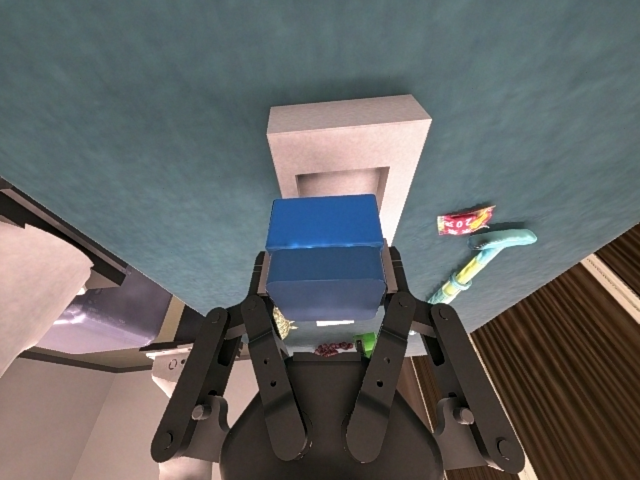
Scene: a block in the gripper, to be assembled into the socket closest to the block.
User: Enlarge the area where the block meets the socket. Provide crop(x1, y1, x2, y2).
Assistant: crop(200, 100, 440, 340)
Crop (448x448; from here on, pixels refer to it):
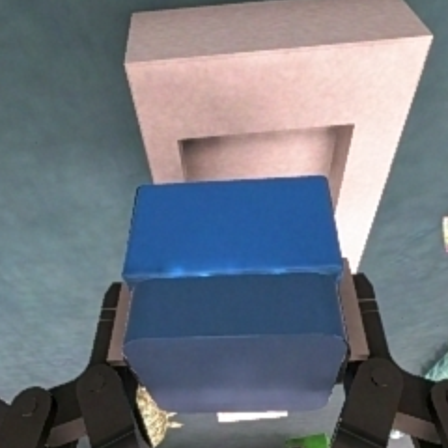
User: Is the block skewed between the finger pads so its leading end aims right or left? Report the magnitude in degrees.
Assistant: 0°
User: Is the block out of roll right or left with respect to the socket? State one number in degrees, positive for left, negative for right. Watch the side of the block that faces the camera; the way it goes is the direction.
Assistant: 1
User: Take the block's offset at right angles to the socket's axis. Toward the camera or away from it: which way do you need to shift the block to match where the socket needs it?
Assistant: Away
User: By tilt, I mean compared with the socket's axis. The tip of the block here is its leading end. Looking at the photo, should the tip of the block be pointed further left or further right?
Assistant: It should be pointed further left.
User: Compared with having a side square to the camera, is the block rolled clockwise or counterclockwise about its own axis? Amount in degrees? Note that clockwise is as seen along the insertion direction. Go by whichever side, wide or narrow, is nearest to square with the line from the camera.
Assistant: counterclockwise, 3°
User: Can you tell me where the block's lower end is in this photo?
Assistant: (235, 240)
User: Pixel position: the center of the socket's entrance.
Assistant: (264, 197)
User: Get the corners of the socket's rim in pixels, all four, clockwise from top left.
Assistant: (177, 139), (355, 123), (329, 240), (196, 252)
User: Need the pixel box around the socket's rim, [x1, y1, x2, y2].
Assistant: [177, 123, 355, 252]
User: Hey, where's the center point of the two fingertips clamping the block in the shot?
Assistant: (236, 278)
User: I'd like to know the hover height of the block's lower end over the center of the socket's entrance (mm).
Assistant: 29.8 mm
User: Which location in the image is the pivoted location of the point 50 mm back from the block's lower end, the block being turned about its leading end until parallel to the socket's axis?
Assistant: (249, 359)
